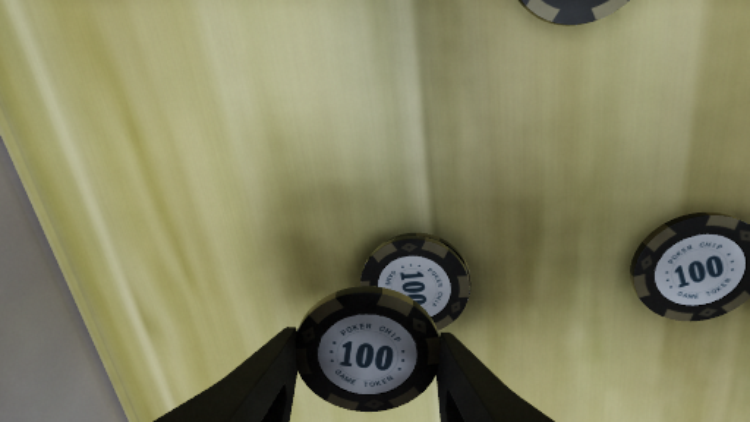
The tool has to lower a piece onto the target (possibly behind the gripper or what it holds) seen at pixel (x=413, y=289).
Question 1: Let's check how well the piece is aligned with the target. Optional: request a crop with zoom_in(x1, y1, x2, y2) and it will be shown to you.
zoom_in(210, 112, 520, 422)
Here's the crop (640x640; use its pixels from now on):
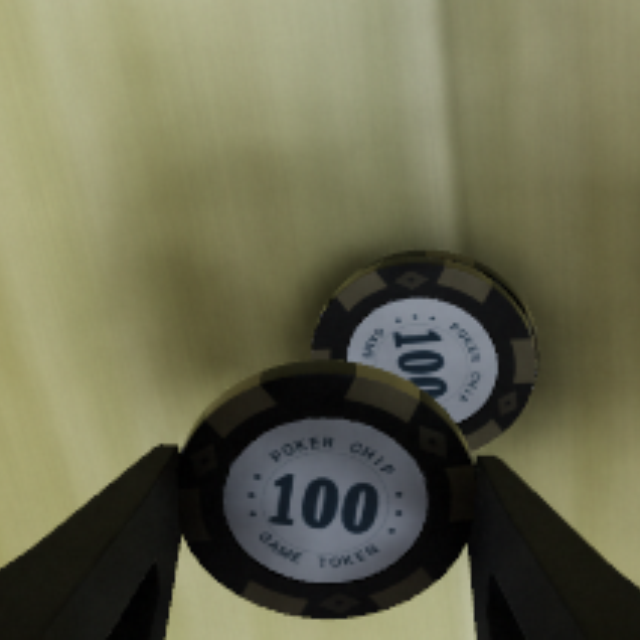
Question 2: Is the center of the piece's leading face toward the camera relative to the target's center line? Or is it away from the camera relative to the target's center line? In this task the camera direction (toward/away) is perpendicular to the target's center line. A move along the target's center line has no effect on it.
toward
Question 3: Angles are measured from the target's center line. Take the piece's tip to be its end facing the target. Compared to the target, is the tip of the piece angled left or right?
Left.
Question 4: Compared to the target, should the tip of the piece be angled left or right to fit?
Right.
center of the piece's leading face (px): [326, 487]
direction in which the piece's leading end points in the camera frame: [0.01, -0.35, 0.94]
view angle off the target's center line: 31 degrees
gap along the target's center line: 38.7 mm
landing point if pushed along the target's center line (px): [359, 343]
